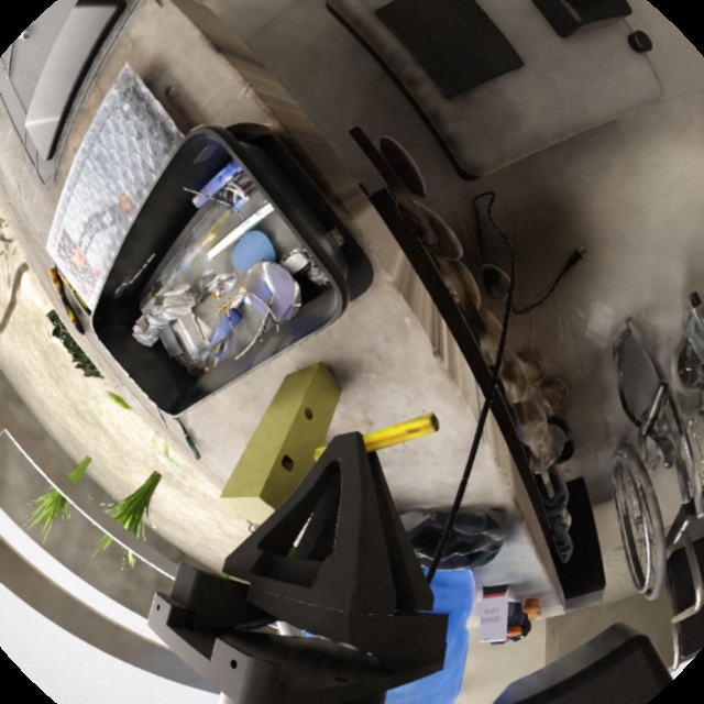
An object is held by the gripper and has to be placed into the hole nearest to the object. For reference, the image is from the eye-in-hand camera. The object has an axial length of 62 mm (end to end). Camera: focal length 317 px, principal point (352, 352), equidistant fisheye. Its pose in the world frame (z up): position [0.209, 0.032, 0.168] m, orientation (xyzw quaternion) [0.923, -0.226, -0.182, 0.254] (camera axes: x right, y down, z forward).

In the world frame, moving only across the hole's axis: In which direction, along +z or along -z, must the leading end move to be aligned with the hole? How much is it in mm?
+z, 0.5 mm
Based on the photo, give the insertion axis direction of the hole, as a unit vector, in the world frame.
[-1.00, 0.00, 0.00]
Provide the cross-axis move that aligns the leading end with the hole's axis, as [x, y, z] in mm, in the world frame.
[0.0, -0.2, 0.5]
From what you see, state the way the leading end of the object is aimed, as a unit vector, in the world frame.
[-1.00, -0.05, 0.04]
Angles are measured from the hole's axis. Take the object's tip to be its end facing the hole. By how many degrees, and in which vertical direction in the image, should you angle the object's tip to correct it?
4° up
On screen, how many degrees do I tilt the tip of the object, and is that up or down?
4°, up
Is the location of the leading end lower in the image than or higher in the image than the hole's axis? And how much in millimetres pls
higher, 0.5 mm
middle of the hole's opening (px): (287, 463)
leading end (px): (318, 457)
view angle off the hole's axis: 46 deg
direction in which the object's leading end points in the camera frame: [-0.81, 0.39, 0.44]
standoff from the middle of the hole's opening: 20.8 mm
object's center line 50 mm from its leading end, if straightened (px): (413, 436)
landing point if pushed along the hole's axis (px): (287, 462)
